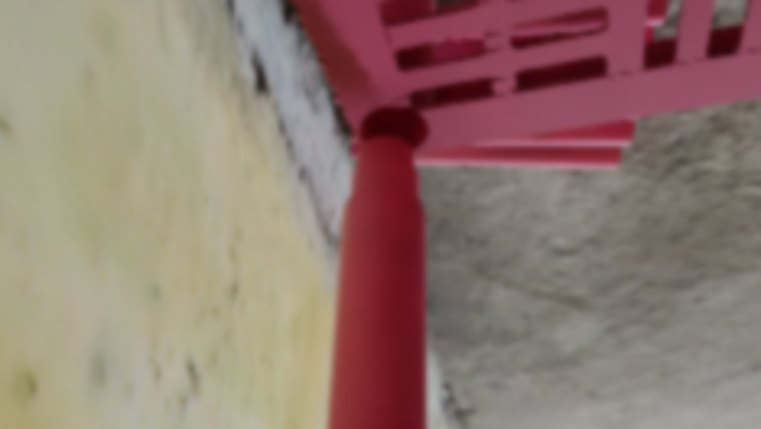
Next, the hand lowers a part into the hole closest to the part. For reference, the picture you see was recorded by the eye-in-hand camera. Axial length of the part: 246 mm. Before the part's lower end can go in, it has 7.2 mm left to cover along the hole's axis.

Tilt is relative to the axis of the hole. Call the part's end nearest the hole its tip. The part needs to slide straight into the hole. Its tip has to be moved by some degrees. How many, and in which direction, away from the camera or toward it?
10 degrees, toward the camera.

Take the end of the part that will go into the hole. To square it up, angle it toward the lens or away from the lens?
Toward the lens

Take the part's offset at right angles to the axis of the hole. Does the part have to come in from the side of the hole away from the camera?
Yes

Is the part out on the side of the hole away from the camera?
Yes

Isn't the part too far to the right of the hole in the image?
No

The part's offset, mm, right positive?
-2.3 mm

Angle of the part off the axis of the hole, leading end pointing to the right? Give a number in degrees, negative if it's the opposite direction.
0

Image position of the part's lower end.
[385, 158]

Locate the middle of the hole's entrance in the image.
[394, 130]

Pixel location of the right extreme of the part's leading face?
[414, 159]

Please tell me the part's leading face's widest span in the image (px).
57 px

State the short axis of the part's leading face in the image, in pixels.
45 px

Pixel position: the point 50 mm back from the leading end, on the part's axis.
[381, 283]

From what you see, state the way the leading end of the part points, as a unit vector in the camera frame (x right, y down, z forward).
[0.03, -0.86, 0.50]

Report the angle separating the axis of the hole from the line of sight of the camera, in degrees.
49°

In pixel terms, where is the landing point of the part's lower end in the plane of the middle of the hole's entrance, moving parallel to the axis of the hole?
[386, 140]
